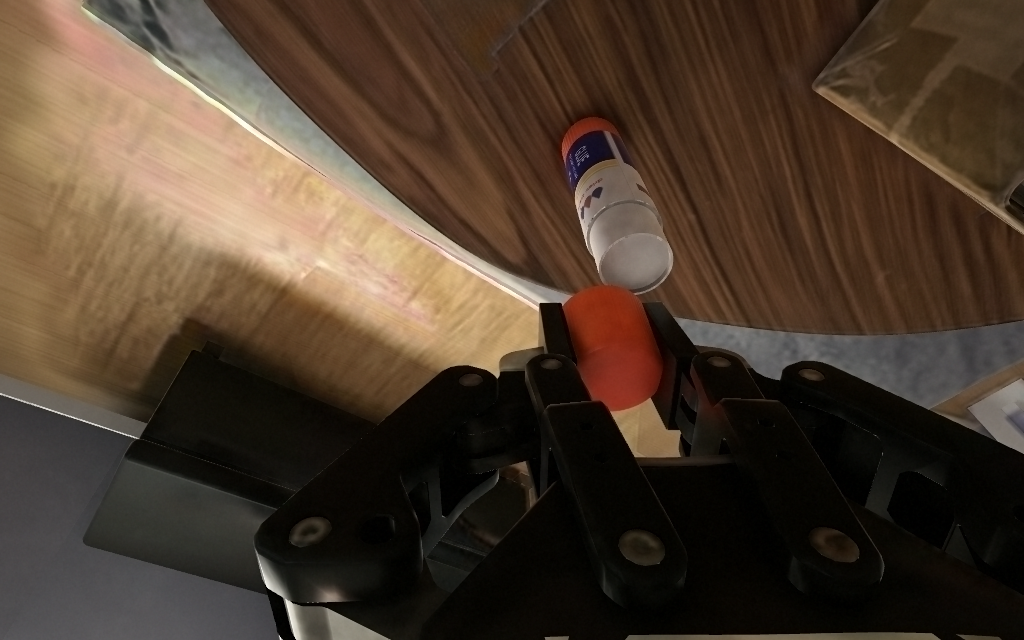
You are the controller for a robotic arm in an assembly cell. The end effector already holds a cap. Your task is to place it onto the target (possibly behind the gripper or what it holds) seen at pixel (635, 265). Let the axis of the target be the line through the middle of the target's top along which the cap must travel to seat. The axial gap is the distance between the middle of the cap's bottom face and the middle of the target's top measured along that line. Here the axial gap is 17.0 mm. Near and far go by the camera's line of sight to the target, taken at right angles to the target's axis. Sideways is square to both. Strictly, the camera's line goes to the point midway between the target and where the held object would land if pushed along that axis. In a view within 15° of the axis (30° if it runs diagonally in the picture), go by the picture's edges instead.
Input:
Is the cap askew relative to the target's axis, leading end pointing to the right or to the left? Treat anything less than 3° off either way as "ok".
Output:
ok
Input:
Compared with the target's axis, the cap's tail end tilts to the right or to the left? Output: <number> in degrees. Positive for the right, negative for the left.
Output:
1
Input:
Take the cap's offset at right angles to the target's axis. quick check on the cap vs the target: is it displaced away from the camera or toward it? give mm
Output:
away from the camera, 3 mm
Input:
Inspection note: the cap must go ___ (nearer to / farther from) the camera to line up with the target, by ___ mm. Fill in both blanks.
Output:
Nearer to, 3 mm
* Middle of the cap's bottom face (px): (600, 320)
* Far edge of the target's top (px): (643, 293)
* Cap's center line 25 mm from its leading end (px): (616, 379)
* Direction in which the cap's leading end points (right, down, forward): [-0.05, -0.63, 0.78]
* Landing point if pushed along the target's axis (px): (591, 287)
